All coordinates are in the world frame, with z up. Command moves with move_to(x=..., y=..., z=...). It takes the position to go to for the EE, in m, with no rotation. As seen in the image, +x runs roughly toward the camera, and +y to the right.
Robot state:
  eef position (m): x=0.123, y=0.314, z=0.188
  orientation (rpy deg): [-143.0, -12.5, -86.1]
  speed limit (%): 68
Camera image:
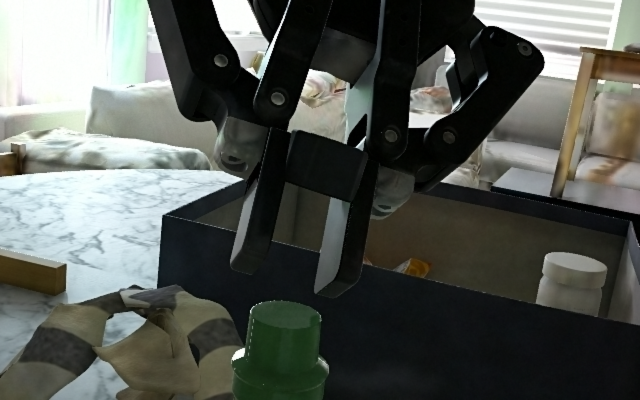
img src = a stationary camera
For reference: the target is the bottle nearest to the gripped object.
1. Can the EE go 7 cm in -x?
move_to(x=0.053, y=0.314, z=0.188)
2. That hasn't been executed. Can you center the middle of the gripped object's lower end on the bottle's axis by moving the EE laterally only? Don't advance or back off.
move_to(x=0.133, y=0.309, z=0.188)
